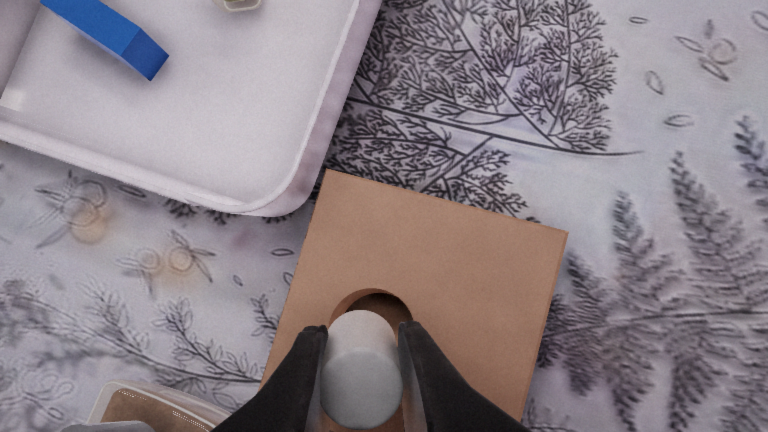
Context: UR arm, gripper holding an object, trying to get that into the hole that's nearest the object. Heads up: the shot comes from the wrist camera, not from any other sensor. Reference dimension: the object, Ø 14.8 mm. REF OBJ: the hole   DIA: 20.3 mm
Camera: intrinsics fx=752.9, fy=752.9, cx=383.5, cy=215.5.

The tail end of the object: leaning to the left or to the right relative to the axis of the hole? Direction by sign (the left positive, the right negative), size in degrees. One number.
-8

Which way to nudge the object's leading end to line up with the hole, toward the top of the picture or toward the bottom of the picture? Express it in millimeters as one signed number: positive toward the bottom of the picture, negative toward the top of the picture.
-2.9

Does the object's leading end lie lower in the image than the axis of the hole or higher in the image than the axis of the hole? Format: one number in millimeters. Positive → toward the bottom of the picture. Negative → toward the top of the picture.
2.9

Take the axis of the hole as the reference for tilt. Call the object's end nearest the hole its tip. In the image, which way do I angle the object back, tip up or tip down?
Tip down
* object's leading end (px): [360, 344]
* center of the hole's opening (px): [371, 332]
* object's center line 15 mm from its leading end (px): [360, 366]
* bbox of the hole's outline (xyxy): [328, 288, 414, 377]
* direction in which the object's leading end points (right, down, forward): [-0.03, -0.10, 0.99]
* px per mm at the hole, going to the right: 4.3

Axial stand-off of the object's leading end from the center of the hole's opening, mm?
Unclear when looking along the axis: probably 3 to 22 mm. A side view would help.
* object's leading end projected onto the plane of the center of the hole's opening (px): [371, 345]
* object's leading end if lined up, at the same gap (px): [360, 330]
